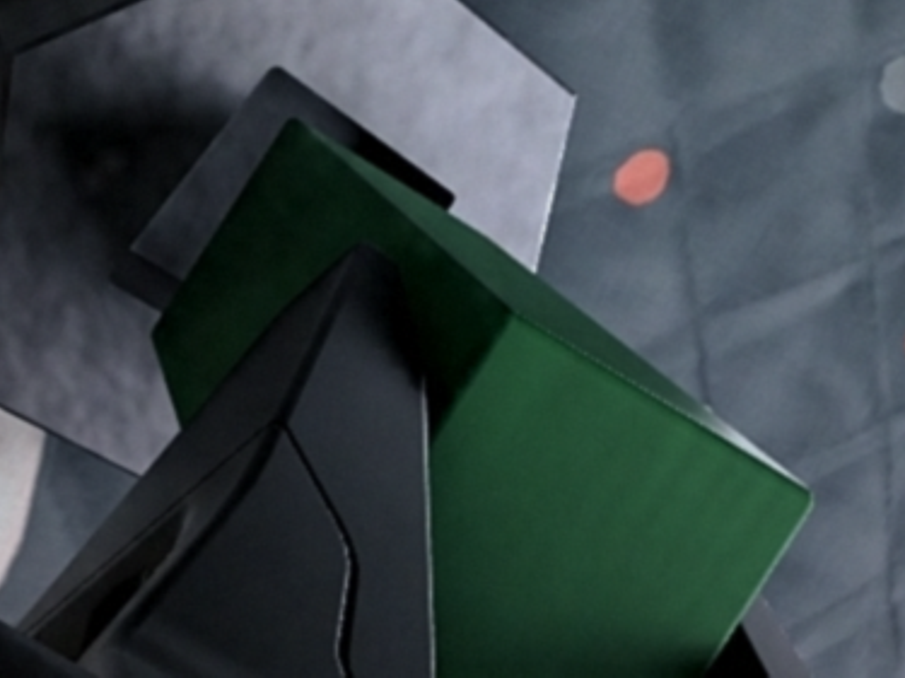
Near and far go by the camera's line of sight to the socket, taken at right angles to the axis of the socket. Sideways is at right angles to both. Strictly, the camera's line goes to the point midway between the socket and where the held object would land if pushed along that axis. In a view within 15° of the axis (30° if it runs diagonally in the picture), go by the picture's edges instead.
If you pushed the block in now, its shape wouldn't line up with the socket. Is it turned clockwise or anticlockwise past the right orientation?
It's turned anticlockwise past it.

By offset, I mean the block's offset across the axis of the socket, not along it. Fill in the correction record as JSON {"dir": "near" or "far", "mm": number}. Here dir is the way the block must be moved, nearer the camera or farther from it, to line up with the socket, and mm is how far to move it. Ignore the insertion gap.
{"dir": "near", "mm": 3.8}

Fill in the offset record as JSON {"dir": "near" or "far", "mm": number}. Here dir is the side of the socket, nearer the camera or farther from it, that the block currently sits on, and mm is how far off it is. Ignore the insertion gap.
{"dir": "far", "mm": 3.8}

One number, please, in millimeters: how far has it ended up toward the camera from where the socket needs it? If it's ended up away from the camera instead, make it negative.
-3.8 mm

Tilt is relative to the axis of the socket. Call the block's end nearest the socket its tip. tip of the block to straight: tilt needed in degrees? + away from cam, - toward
-12°

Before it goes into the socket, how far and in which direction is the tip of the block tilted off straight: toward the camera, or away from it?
12° away from the camera

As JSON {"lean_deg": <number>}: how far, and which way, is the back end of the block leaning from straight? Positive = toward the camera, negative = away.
{"lean_deg": 12}

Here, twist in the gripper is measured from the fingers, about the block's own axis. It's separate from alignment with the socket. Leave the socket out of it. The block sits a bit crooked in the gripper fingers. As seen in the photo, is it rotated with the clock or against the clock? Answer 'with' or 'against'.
against

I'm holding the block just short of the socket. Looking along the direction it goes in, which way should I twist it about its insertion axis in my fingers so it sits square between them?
Clockwise

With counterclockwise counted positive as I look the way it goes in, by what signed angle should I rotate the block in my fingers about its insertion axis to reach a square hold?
-6°
